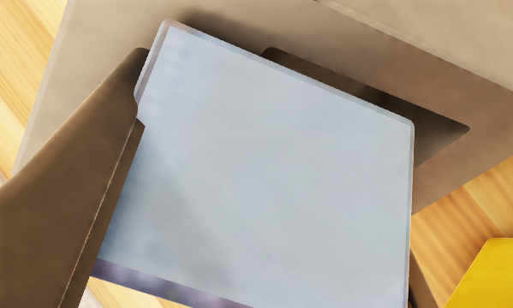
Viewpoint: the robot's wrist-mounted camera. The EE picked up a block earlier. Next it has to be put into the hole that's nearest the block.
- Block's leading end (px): (253, 130)
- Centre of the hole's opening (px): (314, 148)
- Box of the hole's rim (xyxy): [174, 44, 473, 216]
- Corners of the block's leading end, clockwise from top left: (166, 9), (418, 115), (311, 211), (120, 142)
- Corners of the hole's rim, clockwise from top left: (268, 44), (473, 128), (345, 216), (174, 166)
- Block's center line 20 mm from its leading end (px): (216, 279)
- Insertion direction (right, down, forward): [0.03, -0.83, 0.55]
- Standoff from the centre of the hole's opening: 3.1 mm
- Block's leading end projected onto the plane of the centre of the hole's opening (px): (254, 111)
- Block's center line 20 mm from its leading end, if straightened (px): (243, 282)

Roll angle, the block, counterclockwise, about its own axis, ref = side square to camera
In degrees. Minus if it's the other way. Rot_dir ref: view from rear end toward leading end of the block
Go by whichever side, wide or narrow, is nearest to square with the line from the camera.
-12

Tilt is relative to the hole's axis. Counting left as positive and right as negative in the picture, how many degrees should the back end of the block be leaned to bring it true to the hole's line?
-8°

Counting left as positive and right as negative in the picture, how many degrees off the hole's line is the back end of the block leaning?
8°

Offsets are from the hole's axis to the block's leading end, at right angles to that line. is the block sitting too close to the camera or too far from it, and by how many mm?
too close to the camera, 8.2 mm

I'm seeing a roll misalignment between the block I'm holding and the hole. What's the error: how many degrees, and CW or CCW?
6° CCW

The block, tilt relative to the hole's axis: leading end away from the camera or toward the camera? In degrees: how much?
Away, 1°

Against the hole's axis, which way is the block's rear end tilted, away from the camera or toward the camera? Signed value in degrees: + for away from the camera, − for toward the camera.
-1
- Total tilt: 9°
